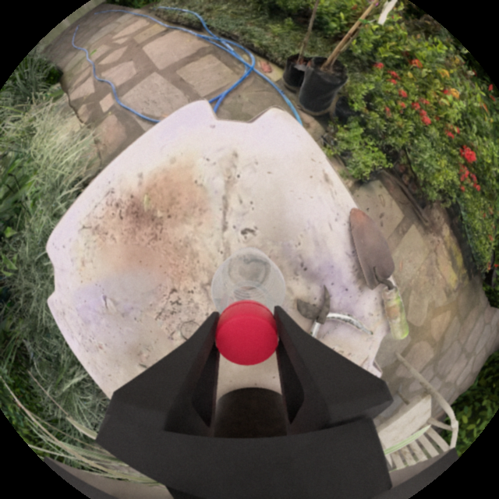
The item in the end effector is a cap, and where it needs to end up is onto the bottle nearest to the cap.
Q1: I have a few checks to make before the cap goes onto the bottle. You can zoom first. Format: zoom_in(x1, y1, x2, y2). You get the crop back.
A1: zoom_in(180, 270, 290, 380)
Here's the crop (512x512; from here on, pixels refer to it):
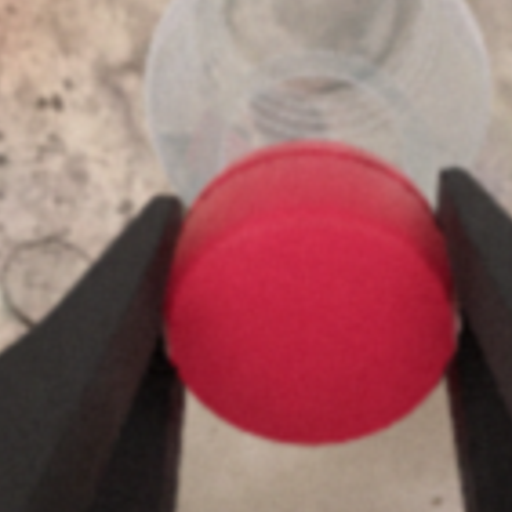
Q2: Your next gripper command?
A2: Tilt the cap's tail end 5° closer to the camera, pivoting on its leading end. Move the cap 5 mm closer to the camera. Then slide it straight on.
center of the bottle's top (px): x=312, y=210
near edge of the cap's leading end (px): x=316, y=138
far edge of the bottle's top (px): x=309, y=301
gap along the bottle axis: 3 mm
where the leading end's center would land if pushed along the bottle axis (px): x=311, y=249
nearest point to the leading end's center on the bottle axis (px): x=312, y=219
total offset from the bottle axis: 5 mm
